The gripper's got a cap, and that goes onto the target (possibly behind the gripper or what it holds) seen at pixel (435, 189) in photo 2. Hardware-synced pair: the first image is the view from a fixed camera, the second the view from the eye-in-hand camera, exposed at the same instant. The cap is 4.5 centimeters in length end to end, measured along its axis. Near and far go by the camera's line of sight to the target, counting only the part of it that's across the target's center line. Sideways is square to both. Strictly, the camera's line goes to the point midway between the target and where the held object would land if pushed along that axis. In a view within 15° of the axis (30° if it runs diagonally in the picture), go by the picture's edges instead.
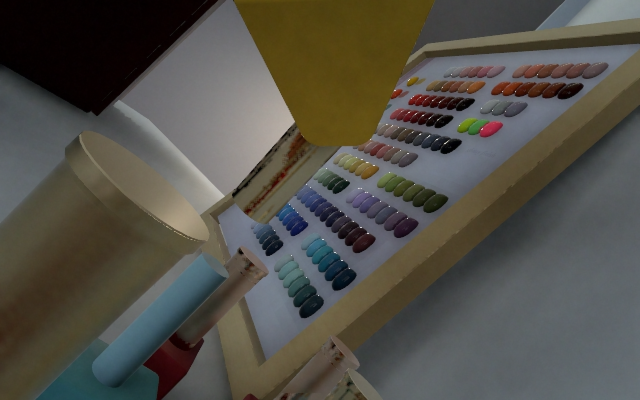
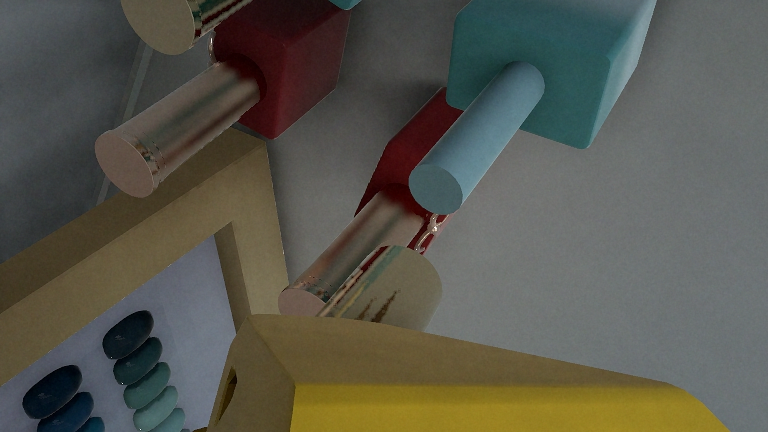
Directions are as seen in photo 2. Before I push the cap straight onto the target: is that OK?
No. Swing the cap's tail end 14° further from the camera, pivoting on its leading end. Shift the cap 4.6 mm to the left and 3.3 mm nearer to the camera. Then slide it straight on.
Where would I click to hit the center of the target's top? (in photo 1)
(215, 264)
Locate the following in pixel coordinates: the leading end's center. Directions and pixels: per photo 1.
(250, 207)
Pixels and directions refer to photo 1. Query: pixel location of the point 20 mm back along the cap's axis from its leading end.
(300, 153)
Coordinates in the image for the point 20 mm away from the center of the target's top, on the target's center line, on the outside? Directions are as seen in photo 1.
(270, 209)
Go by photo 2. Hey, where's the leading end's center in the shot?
(400, 284)
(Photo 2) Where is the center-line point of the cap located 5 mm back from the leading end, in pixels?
(388, 302)
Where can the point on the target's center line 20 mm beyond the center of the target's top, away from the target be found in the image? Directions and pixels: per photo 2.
(371, 268)
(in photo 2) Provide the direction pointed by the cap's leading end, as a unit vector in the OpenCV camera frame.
[0.36, -0.41, 0.84]
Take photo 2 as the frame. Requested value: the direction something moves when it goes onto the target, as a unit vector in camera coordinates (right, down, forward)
[0.48, -0.56, 0.68]
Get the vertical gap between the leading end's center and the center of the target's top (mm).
16.4 mm
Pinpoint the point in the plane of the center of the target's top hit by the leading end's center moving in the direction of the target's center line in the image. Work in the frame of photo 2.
(449, 219)
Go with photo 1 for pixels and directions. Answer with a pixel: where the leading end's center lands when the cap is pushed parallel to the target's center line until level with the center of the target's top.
(206, 251)
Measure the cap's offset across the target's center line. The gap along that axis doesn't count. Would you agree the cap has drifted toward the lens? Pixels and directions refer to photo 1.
No
